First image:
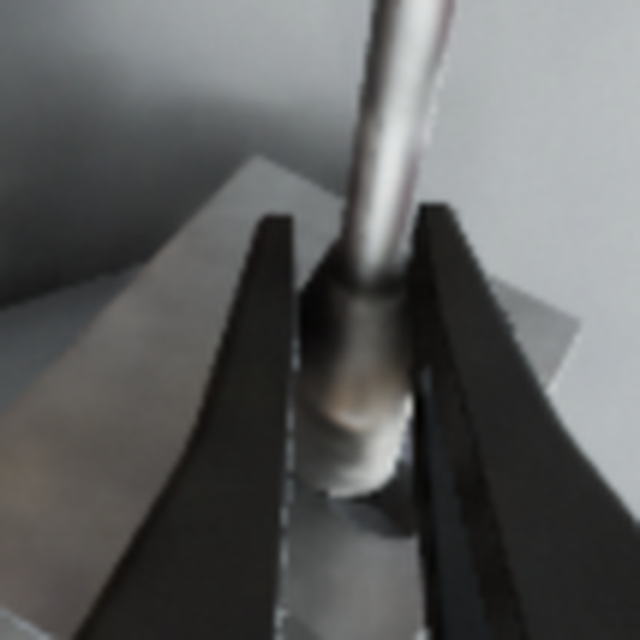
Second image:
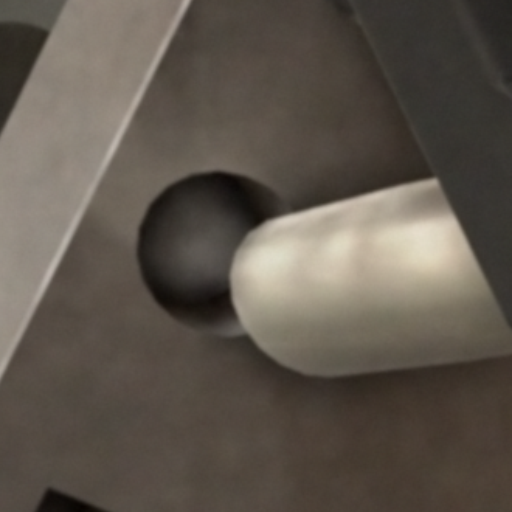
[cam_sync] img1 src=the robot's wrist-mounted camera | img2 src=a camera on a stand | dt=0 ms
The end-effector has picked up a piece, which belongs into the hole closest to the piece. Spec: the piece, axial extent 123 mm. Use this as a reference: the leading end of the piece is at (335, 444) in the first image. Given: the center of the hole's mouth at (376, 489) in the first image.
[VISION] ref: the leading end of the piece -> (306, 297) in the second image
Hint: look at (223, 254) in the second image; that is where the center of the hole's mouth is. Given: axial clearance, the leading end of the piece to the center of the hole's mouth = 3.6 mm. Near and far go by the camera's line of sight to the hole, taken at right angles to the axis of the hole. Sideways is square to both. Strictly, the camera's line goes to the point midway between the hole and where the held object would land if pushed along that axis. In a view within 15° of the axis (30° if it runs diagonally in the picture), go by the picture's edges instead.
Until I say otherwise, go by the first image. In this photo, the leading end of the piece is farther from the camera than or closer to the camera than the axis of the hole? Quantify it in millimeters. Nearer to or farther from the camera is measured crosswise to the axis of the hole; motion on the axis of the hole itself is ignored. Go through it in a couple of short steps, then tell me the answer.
The first image: leading end at (335, 444), hole at (376, 489)
The second image: leading end at (306, 297), hole at (223, 254)
Let g be the gap along the axis, d the offset away from the first image's camera, and s the offset to the right in the first image
s ≈ -6.5 mm
In the first image it looks 3.1 mm out along the axis: 0.65 g + 0.76 d + 0.02 s = 3.1
In the second image it looks -0.4 mm across the axis (down is positive): 0.97 d + 0.23 s = -0.4
Solving: g = 3.6 mm, d = 1.1 mm
Answer: 1.1 mm farther
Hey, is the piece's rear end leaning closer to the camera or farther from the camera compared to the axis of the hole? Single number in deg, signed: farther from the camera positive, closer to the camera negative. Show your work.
If it were straight, the piece would be seen about 42° from end-on
It's seen about 21° from end-on
Its rear end leans 42 - 21 = 21° closer to the camera, so its leading end points farther from the camera
Answer: -21
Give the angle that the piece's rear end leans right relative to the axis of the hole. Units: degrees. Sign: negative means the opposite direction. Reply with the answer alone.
-3
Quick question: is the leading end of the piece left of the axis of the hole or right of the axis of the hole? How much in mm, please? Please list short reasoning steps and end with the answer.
Leading end at (335, 444), hole at (376, 489)
Gap along the axis ≈ 3.6 mm
Pushed straight in, it lands at (328, 463)
Its miss has a component of 53.9 px left
Scale that way ≈ 8.29 px/mm
Offset = 53.9 / 8.29 = 6.5 mm
Answer: 6.5 mm left
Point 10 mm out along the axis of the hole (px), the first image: (397, 436)
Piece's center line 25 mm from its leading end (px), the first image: (351, 360)
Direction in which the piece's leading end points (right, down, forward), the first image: [-0.08, 0.53, 0.84]
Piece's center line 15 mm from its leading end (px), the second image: (416, 276)
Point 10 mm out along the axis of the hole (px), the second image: (272, 284)
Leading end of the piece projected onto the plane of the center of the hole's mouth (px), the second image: (287, 287)
